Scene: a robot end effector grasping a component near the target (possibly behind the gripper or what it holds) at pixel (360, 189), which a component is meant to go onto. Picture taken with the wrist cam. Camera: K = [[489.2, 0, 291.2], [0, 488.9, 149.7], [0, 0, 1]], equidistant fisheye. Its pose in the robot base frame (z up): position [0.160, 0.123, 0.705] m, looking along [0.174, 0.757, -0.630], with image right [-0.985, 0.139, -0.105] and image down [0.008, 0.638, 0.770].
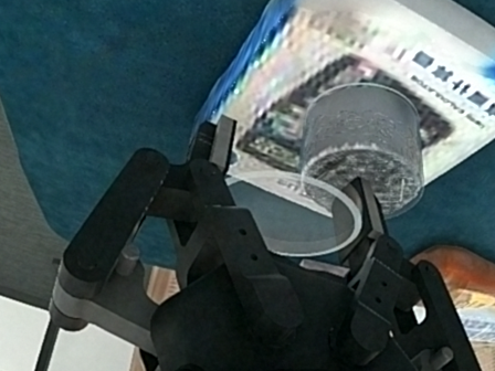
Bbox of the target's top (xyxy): [296, 148, 424, 222]

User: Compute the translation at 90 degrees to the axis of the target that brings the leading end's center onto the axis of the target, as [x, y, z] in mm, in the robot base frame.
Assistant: [-27.7, 23.0, 0.0]

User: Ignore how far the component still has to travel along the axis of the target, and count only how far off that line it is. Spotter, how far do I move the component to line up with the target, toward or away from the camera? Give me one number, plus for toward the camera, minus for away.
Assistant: -19.4 mm

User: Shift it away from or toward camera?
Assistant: Away

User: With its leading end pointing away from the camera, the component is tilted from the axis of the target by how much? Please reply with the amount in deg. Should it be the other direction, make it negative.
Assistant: 1

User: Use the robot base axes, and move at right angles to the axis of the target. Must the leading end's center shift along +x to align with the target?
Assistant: No
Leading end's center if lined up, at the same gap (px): (358, 235)

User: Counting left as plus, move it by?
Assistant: -30.4 mm

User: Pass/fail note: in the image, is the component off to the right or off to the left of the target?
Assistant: Off to the left
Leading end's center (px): (286, 204)
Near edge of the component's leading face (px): (284, 156)

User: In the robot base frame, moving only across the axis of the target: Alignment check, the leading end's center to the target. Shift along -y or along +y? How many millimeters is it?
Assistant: +y, 23.0 mm
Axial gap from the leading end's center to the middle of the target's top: 23.5 mm
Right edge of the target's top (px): (423, 194)
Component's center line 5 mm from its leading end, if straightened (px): (284, 215)

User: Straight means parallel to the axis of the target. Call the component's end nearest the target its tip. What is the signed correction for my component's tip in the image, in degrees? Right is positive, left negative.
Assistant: -2°

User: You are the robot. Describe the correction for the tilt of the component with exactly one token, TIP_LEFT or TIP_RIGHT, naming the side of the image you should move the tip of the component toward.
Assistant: TIP_LEFT
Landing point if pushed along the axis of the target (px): (292, 158)

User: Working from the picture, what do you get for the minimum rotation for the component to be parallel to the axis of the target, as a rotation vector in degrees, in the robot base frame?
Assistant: [-1, -2, 0]
